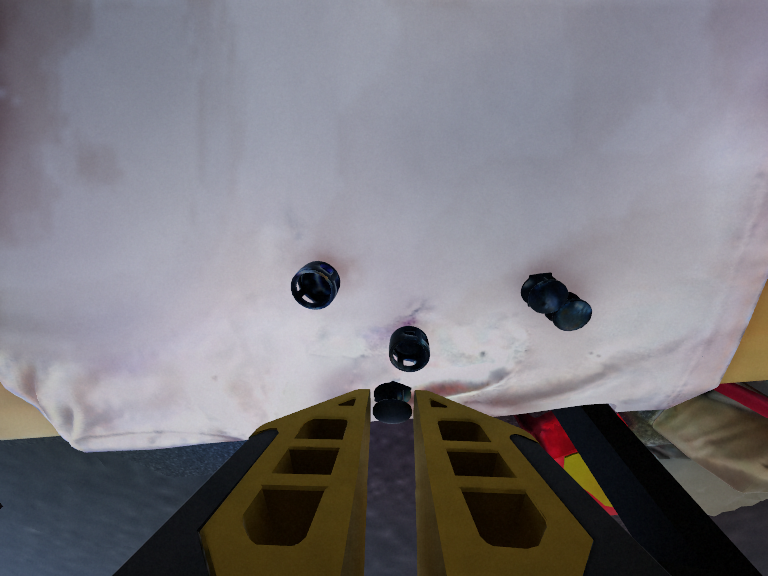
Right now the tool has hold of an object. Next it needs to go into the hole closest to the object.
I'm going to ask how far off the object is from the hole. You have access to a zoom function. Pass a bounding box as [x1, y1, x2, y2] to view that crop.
[350, 320, 480, 450]
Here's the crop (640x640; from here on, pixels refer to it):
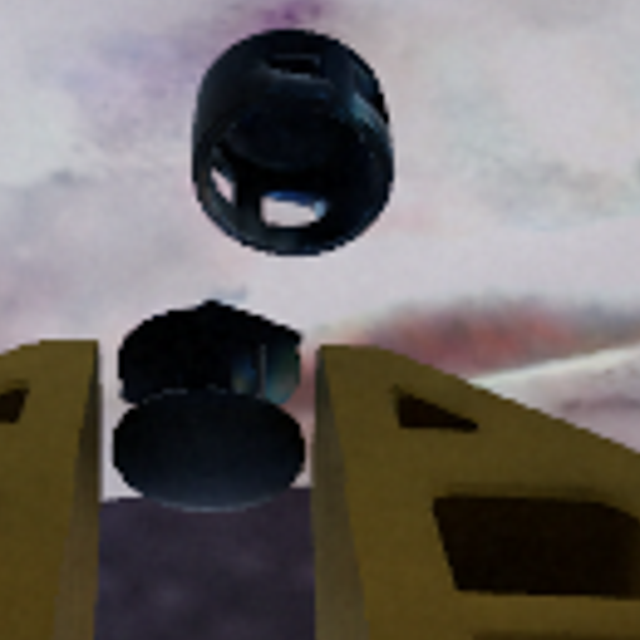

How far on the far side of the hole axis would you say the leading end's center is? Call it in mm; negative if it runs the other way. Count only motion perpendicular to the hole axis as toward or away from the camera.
4.9

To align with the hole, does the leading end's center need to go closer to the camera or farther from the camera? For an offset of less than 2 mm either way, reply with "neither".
Closer

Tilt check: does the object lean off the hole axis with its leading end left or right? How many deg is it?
Left, 2°

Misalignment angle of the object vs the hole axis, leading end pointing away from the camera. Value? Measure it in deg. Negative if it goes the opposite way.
-12
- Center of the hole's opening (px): (292, 180)
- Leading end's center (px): (208, 359)
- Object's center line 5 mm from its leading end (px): (208, 426)
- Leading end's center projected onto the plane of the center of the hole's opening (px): (214, 227)
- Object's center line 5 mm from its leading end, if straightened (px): (206, 416)
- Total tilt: 12°
